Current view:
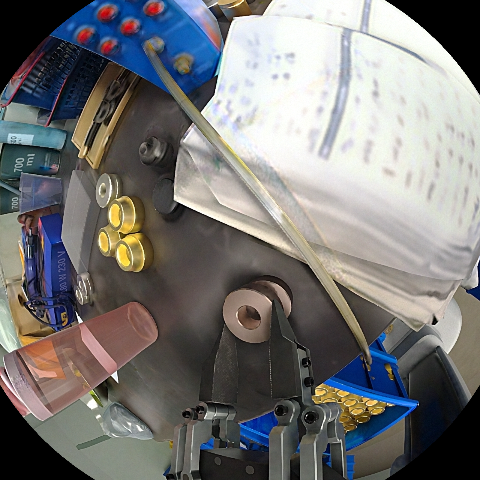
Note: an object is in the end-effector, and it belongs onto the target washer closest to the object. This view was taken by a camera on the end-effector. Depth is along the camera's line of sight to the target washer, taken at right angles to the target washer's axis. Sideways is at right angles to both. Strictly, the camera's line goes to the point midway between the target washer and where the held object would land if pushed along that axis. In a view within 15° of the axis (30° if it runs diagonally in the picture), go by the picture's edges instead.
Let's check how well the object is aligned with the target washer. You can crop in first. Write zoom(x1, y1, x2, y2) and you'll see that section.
zoom(180, 230, 300, 350)
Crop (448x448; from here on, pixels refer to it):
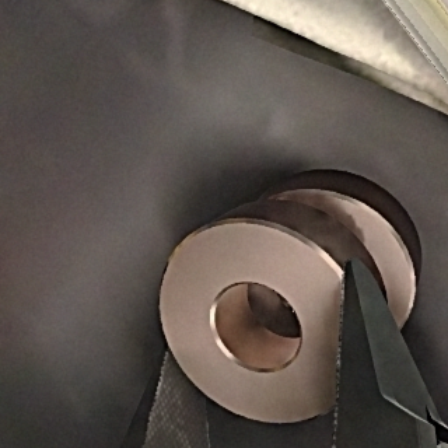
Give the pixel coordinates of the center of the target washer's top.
[315, 282]
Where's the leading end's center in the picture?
[286, 299]
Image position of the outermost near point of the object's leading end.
[334, 215]
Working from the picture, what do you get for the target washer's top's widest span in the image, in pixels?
197
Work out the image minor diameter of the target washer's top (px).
170
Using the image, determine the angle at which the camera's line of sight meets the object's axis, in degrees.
33
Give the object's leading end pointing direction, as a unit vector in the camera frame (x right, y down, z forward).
[0.47, -0.06, 0.88]
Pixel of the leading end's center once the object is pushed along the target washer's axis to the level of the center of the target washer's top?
[301, 275]
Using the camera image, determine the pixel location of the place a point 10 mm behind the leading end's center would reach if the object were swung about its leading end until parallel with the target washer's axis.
[270, 325]
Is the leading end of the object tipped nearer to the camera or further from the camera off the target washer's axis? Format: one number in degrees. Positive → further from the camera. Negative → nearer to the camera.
+1
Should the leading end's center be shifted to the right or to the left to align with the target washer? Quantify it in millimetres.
3.2 mm right
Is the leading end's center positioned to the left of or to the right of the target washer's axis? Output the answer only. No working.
left
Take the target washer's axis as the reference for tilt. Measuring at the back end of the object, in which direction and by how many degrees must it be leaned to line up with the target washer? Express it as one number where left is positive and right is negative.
-8°
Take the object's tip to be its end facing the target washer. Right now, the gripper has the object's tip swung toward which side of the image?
Right
